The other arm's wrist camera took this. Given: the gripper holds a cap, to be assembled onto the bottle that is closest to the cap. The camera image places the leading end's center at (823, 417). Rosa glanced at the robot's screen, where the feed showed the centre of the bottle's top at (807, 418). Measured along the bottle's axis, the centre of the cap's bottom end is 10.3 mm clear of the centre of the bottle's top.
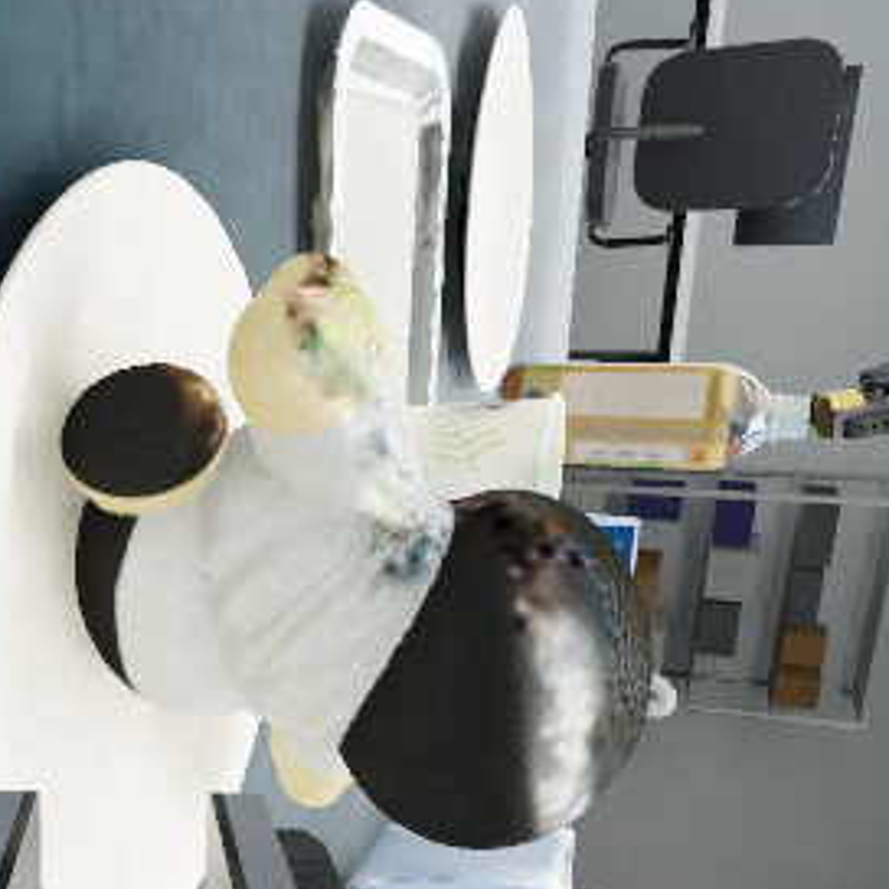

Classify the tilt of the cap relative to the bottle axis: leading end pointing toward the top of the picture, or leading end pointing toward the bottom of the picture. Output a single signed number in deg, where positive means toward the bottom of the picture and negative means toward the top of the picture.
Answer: 11
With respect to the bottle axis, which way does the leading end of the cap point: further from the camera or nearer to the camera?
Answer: nearer
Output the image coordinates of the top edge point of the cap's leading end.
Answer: (822, 393)
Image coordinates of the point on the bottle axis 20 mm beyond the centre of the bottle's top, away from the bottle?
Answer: (840, 419)
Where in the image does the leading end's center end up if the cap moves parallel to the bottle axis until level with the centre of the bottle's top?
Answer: (807, 416)
